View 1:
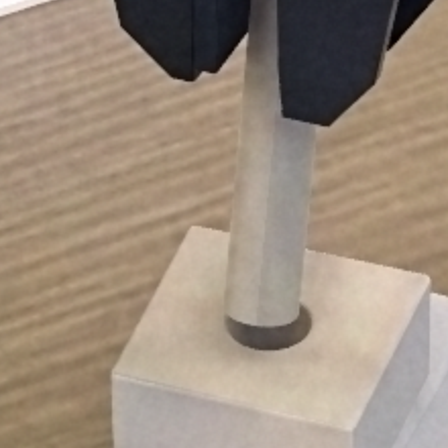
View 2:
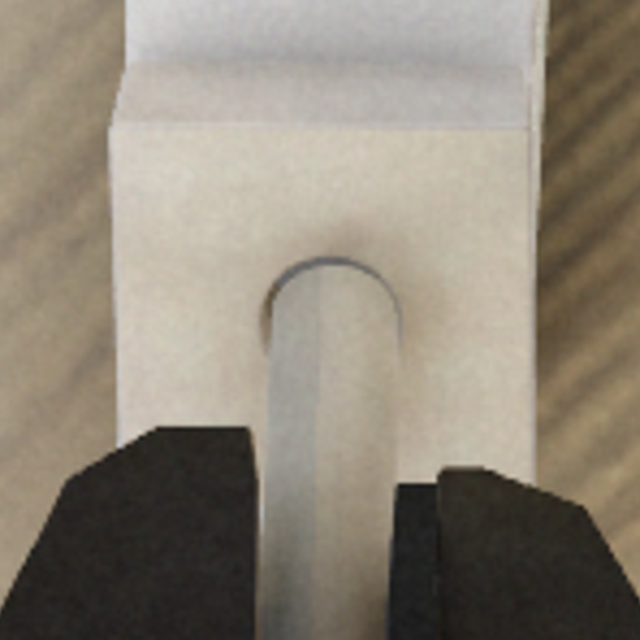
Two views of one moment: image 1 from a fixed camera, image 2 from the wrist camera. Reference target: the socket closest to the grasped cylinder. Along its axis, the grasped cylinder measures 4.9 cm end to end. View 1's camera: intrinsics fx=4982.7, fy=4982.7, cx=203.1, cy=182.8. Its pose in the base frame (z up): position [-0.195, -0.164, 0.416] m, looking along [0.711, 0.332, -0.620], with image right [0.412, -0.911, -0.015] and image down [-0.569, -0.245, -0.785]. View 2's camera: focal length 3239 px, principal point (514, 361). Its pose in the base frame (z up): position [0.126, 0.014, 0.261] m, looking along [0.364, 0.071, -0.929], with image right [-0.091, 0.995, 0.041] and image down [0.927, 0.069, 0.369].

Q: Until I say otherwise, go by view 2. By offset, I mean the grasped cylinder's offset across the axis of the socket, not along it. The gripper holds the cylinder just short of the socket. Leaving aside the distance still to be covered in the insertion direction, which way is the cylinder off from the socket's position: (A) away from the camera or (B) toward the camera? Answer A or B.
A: B
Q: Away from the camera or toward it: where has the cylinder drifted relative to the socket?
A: Toward it
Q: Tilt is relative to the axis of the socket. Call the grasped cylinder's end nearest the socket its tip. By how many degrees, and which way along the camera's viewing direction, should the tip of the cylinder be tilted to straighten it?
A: 15° away from the camera
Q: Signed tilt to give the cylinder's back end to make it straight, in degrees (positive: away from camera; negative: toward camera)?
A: -15°
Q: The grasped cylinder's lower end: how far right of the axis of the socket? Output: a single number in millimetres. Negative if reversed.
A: 0
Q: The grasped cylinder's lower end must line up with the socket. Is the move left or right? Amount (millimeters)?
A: 0 mm
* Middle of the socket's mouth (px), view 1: (269, 321)
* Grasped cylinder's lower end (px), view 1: (261, 310)
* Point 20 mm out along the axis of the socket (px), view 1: (267, 186)
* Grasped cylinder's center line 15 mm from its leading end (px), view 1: (272, 192)
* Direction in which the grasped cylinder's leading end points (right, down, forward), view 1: [-0.08, 0.91, 0.41]
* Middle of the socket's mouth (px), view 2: (329, 322)
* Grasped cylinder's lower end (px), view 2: (334, 316)
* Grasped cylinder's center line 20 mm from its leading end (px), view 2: (330, 496)
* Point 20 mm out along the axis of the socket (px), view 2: (325, 432)
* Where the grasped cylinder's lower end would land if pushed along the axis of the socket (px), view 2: (334, 301)
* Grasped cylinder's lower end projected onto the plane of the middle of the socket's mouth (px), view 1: (261, 329)
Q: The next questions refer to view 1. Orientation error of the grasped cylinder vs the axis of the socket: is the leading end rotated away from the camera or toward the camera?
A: Toward
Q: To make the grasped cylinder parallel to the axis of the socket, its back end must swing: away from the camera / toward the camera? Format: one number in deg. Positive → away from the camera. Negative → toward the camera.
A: -14
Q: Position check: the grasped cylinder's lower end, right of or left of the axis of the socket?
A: Left
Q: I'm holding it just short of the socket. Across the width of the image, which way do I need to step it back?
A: To the right.
